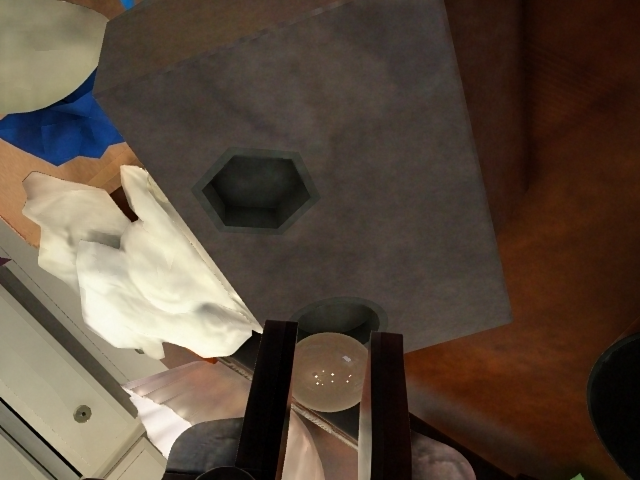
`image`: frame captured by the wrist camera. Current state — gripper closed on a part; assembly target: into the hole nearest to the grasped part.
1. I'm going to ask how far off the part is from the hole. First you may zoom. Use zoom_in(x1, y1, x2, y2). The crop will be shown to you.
zoom_in(230, 190, 480, 440)
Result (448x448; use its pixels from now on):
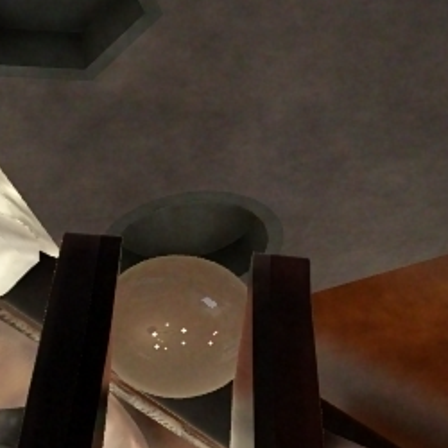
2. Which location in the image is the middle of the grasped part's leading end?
(178, 304)
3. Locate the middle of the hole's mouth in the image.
(190, 249)
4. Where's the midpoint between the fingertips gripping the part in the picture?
(179, 304)
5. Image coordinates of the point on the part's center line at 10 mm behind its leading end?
(175, 361)
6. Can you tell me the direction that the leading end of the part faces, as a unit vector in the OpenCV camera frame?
[0.05, -0.51, 0.86]
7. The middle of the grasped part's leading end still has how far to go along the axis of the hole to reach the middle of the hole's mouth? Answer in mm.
14.2 mm
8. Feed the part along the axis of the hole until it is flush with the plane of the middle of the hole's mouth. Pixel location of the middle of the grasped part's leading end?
(165, 213)
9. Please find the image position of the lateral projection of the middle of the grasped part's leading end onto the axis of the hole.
(204, 339)
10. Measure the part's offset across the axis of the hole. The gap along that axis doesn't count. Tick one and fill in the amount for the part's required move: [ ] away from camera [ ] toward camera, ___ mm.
Away from camera, 9.0 mm
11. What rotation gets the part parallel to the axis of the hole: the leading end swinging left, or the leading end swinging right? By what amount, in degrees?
7° left
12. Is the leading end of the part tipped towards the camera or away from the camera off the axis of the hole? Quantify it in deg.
17° away
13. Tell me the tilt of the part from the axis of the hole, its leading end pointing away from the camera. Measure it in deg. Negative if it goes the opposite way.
17
